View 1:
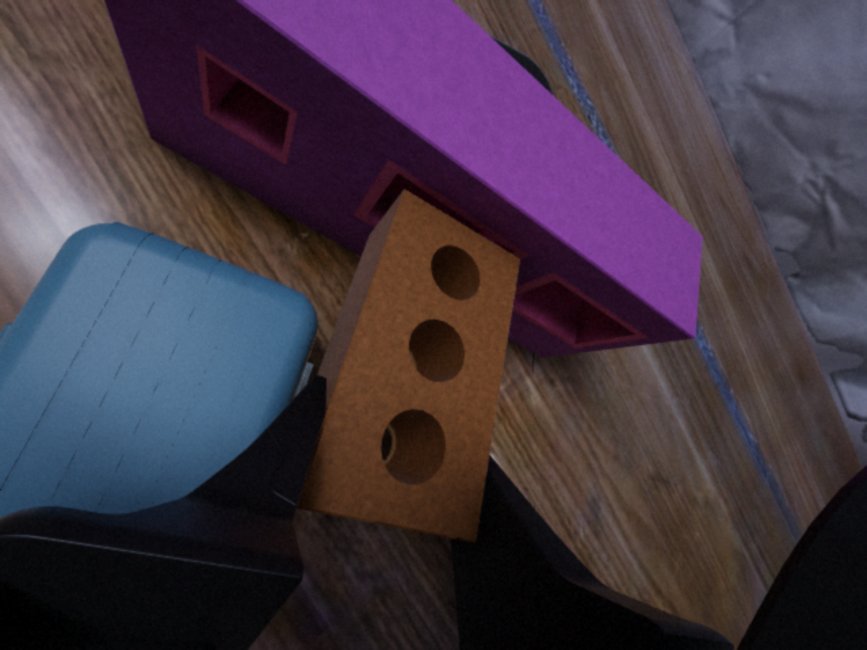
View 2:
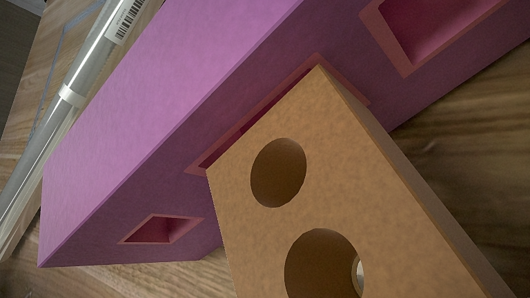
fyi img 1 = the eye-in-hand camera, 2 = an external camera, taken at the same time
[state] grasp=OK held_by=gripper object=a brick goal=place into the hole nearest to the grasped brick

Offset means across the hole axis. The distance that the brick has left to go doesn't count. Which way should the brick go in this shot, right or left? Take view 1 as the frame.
It should go left.
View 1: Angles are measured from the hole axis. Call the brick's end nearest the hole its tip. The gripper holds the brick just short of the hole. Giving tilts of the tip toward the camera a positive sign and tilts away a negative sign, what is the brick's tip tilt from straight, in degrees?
-4°
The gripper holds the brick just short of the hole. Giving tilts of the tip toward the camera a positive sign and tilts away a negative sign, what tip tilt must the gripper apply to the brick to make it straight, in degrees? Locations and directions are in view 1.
+4°
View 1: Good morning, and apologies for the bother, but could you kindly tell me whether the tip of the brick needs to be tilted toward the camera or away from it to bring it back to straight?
Toward
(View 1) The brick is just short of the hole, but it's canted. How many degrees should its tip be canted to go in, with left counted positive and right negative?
-5°
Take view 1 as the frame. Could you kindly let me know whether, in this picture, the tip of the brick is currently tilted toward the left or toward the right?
The tip is tilted toward the left.
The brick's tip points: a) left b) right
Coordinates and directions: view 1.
a
